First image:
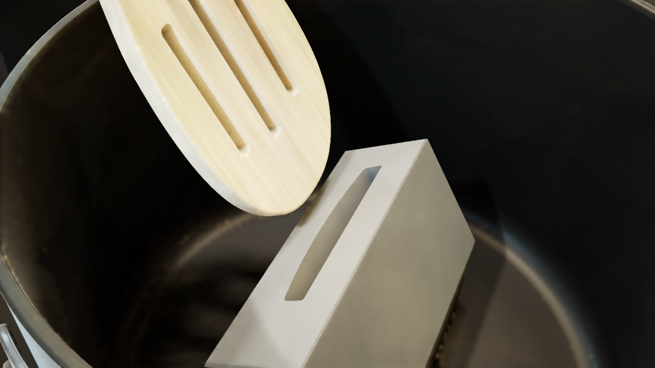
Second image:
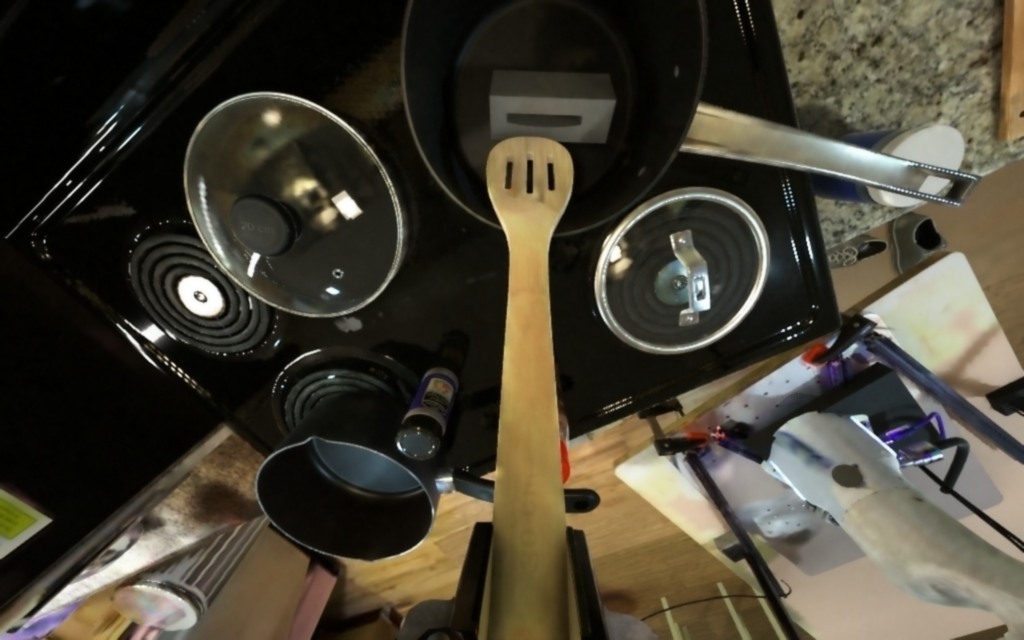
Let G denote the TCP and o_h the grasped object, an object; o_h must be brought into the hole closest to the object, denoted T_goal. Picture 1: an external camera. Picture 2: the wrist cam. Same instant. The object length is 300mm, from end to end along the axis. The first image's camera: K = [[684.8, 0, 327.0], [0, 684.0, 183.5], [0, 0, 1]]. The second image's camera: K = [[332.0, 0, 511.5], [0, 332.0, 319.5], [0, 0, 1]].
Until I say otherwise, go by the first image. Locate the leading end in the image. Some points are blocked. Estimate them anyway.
[307, 192]

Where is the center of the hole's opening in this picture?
[333, 227]

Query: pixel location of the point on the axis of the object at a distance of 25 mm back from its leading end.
[266, 122]

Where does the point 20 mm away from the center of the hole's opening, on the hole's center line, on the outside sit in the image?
[300, 171]

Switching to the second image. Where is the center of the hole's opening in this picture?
[543, 120]

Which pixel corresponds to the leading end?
[530, 139]

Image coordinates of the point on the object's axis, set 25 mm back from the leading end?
[530, 158]

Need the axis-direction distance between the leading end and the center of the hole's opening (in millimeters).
6.6

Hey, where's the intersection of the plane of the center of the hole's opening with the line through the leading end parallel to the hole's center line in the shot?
[530, 135]

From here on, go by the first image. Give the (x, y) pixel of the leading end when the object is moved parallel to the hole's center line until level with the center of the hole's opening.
[317, 209]

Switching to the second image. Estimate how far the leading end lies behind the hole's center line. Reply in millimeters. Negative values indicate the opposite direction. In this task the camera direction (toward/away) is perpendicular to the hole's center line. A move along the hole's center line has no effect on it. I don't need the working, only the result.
9.6

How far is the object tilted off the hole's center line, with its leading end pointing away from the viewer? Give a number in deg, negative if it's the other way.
0.5

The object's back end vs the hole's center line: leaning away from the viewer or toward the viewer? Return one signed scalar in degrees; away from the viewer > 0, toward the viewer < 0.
-0.5

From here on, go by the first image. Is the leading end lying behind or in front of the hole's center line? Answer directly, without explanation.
Behind

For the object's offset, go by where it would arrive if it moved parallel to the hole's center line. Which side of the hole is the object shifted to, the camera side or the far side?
The far side, 13.8 mm.
